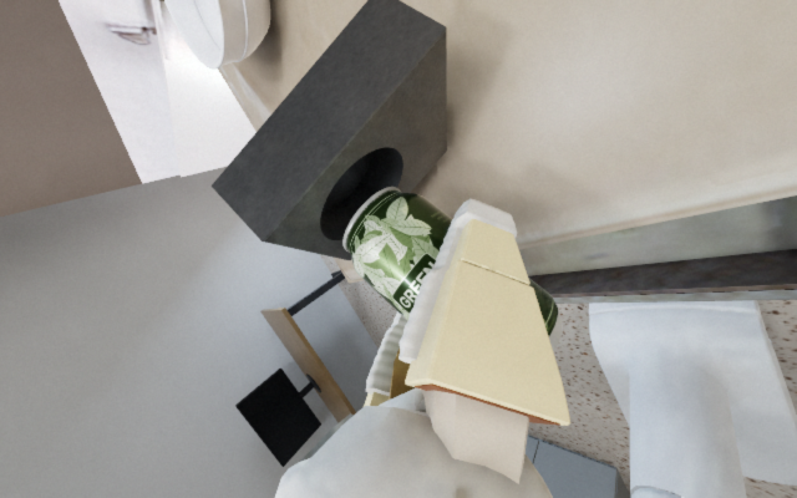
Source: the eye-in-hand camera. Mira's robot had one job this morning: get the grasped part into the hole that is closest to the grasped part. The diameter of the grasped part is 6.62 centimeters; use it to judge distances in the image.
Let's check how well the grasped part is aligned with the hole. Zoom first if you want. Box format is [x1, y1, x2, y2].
[290, 90, 500, 300]
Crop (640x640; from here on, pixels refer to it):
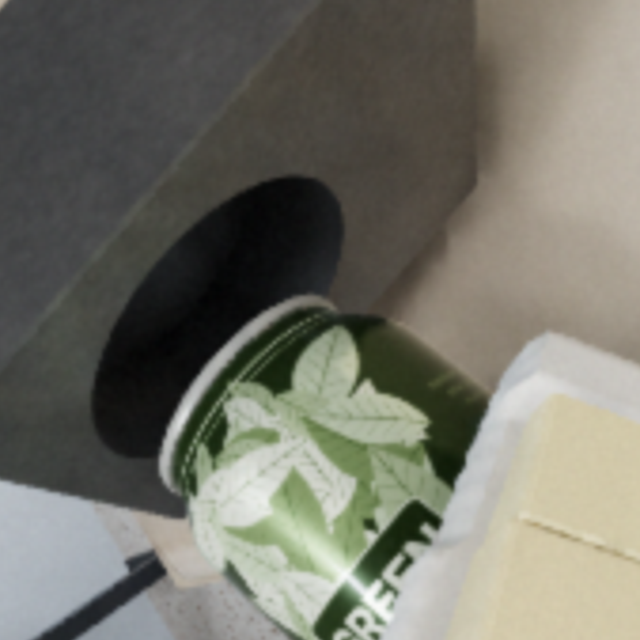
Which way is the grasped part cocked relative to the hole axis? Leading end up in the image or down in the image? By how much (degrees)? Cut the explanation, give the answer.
Down, 1 deg
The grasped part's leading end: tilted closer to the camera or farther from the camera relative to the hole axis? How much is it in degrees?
0 deg
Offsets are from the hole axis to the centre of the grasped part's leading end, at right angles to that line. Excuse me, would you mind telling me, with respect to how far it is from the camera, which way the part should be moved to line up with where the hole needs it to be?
Nearer the camera
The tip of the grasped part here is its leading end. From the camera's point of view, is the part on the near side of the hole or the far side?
The far side.
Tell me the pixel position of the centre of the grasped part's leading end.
(250, 396)
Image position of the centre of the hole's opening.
(229, 330)
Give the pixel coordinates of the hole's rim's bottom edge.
(121, 455)
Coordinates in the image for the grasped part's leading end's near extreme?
(206, 362)
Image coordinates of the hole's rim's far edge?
(275, 375)
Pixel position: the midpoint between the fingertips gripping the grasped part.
(461, 497)
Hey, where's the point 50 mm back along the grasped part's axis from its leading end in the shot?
(420, 541)
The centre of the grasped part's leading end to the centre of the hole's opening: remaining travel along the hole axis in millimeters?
7.0 mm
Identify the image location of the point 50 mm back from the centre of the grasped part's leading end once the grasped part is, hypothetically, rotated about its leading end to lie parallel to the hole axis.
(417, 545)
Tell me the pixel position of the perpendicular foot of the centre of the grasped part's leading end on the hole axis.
(252, 351)
